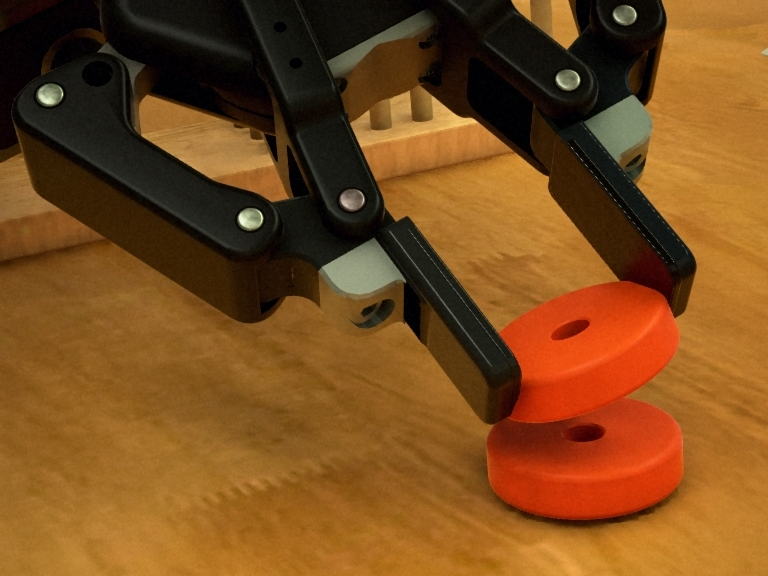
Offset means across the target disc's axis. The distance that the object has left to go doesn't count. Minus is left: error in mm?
1.3 mm
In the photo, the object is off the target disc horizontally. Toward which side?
The right side
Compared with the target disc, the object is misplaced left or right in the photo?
Right
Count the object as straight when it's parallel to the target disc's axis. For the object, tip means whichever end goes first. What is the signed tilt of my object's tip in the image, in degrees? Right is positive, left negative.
18°
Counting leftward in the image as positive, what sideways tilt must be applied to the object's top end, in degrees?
-18°
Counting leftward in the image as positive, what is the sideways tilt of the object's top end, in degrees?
18°
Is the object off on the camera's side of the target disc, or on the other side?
the camera's side
